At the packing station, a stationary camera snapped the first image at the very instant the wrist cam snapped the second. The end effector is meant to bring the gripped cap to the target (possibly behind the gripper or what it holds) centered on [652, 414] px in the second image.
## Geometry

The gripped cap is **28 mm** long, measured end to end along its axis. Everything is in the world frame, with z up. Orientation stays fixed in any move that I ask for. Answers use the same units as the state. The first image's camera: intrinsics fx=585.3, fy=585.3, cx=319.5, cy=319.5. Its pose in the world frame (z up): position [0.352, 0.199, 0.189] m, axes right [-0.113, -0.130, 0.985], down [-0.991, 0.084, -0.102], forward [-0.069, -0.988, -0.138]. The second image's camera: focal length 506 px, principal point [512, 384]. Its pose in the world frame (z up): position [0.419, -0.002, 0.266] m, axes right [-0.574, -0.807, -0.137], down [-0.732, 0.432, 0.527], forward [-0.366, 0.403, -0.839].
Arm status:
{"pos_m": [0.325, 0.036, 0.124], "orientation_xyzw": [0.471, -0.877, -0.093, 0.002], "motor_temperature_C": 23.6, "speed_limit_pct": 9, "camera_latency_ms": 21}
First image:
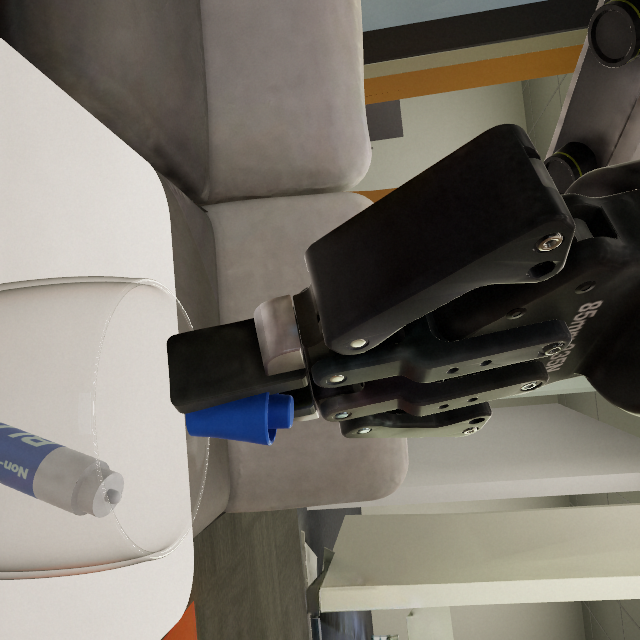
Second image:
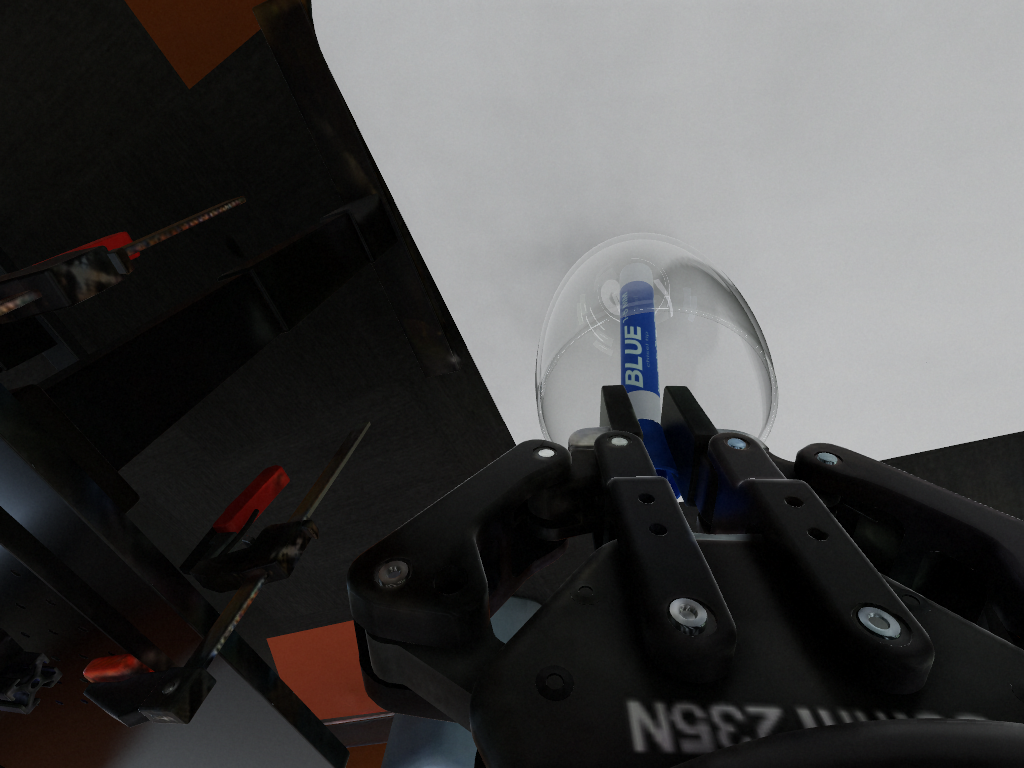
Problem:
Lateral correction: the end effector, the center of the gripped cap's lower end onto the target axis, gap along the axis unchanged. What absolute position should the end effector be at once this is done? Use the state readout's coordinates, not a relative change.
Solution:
[0.323, 0.031, 0.124]
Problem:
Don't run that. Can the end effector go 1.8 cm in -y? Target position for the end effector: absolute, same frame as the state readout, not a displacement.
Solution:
[0.325, 0.018, 0.124]
